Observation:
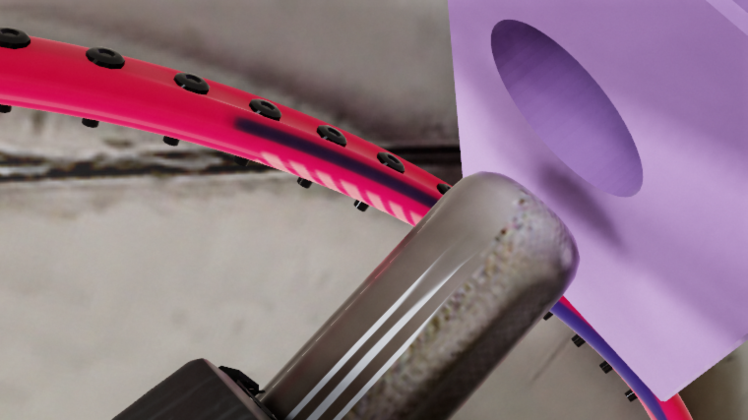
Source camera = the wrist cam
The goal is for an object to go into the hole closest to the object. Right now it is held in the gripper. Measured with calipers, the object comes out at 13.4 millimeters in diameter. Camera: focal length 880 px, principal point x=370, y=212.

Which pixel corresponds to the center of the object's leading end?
x=535, y=209
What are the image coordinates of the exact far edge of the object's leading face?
x=521, y=217
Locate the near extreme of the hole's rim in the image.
x=594, y=79
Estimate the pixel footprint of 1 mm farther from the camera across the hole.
4.6
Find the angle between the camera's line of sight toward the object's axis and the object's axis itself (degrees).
76 degrees
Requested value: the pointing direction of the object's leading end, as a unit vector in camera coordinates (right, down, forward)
[0.68, -0.72, 0.11]
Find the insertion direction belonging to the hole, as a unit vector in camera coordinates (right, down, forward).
[0.78, -0.61, 0.11]
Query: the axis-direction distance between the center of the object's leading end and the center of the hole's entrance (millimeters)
4 mm
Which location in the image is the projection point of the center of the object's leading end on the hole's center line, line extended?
x=521, y=143
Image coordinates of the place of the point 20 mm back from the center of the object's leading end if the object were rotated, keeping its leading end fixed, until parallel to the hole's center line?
x=356, y=353
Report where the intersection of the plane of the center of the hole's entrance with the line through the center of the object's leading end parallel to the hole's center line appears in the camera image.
x=571, y=179
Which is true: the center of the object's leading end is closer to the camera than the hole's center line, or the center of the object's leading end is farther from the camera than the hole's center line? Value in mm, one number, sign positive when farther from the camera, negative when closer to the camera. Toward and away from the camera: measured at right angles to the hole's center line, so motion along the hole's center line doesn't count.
+9
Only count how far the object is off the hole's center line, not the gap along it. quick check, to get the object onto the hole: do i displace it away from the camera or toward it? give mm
toward the camera, 9 mm
